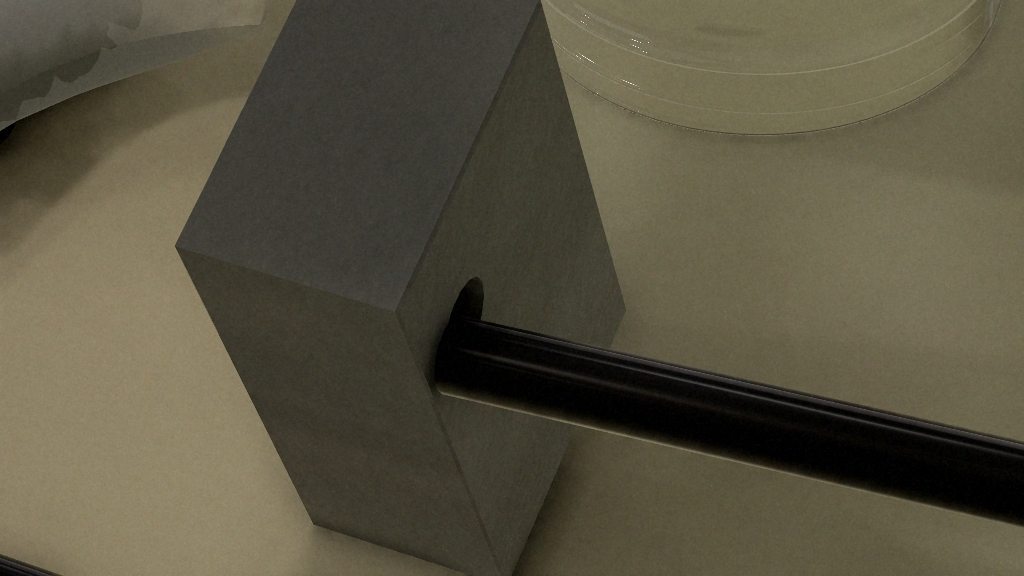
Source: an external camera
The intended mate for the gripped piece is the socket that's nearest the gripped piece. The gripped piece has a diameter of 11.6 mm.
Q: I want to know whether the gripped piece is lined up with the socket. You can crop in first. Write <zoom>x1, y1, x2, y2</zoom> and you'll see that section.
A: <zoom>410, 206, 780, 576</zoom>
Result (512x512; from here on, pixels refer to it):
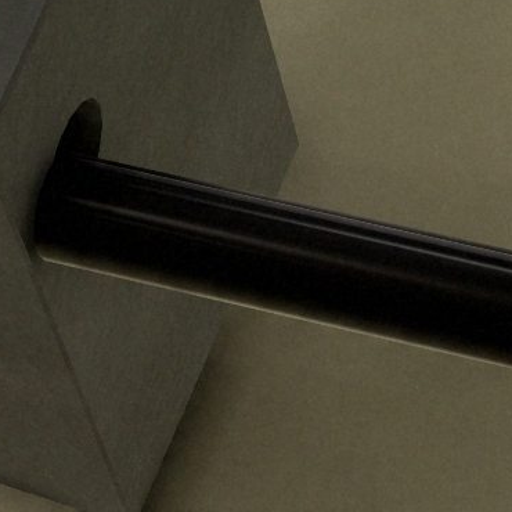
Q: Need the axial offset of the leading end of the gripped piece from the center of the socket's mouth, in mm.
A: 0.9 mm
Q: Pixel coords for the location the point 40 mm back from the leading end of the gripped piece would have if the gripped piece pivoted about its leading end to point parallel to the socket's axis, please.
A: (415, 313)
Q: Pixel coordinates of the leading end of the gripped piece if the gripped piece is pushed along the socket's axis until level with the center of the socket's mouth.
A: (49, 203)
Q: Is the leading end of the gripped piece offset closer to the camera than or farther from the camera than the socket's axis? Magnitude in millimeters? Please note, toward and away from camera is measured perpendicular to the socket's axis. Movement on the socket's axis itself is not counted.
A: closer, 4.2 mm
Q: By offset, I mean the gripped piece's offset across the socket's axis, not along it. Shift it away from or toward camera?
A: Away
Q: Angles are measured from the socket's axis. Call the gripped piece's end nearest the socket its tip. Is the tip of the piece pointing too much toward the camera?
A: No
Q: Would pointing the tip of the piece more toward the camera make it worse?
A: No
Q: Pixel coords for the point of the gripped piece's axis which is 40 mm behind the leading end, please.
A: (418, 287)
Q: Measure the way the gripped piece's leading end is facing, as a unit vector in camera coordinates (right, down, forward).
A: [-0.92, -0.20, 0.34]
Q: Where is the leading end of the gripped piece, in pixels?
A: (56, 205)
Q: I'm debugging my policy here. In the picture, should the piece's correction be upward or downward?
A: Upward
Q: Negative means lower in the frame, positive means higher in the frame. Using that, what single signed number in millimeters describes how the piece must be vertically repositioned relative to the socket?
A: +5.0 mm
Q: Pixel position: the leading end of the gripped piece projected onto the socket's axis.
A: (82, 163)
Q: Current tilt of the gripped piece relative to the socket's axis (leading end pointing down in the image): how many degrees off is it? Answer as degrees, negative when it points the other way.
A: 4
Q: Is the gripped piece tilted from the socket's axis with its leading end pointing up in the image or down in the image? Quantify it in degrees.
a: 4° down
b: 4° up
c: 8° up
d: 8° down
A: a
